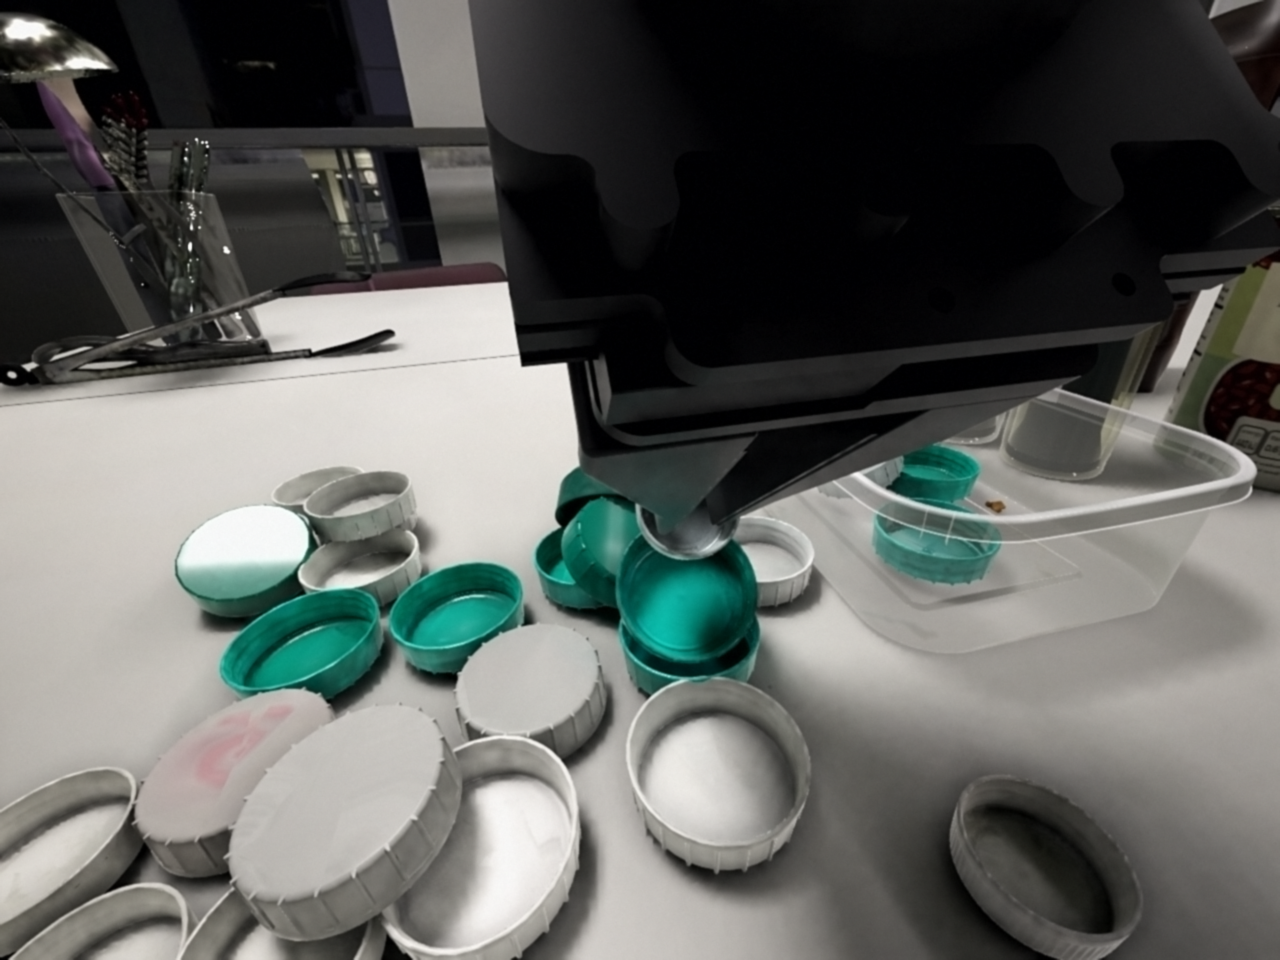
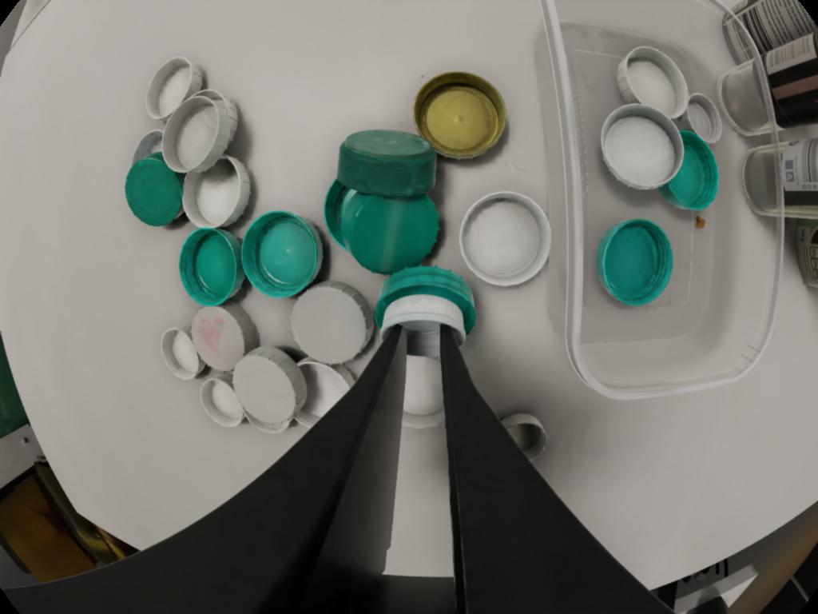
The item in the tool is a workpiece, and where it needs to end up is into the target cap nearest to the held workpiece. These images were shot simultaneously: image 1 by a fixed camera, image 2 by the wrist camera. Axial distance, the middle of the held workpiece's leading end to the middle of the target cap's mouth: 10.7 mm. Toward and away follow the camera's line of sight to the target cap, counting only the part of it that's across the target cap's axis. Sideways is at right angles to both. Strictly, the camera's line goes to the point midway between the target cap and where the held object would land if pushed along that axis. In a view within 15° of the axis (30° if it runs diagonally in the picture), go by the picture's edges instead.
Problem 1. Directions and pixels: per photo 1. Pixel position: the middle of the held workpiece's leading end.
(682, 513)
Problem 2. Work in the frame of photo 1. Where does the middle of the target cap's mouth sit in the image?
(687, 585)
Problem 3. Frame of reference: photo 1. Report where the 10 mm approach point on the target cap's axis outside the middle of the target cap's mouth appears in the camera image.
(693, 575)
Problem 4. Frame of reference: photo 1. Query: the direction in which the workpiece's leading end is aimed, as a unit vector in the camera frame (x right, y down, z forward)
[-0.10, 0.30, 0.95]
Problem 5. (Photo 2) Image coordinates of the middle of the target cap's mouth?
(424, 320)
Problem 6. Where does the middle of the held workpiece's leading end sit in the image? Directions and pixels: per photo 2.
(423, 313)
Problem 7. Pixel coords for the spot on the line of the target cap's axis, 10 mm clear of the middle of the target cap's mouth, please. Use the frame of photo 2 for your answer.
(423, 341)
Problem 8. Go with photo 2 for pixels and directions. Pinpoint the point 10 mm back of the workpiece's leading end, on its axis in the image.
(422, 340)
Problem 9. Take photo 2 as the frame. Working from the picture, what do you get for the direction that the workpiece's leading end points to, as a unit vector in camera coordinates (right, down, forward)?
[0.05, -0.86, 0.51]
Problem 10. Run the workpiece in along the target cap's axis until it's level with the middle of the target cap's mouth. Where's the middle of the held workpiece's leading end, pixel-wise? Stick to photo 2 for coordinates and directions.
(424, 290)
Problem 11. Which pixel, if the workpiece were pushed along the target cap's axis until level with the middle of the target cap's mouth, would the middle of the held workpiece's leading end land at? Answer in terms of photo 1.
(676, 527)
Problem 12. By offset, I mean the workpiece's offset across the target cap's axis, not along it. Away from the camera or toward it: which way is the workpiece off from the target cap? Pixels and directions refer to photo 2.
toward
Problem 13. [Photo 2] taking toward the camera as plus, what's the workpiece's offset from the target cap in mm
+18 mm
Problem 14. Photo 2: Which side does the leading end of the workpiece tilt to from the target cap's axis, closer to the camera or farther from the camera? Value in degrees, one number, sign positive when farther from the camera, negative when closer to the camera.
-9.1
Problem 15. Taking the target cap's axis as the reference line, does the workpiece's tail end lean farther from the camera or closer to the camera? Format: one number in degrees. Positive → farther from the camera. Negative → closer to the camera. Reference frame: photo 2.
+9.1
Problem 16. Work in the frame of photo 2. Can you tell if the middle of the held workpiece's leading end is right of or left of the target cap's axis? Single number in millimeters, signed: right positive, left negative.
-1
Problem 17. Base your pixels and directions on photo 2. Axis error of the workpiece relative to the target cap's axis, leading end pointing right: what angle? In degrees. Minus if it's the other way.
-0.7
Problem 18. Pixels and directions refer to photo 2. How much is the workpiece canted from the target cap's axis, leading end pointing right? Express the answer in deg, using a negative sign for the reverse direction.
-0.7
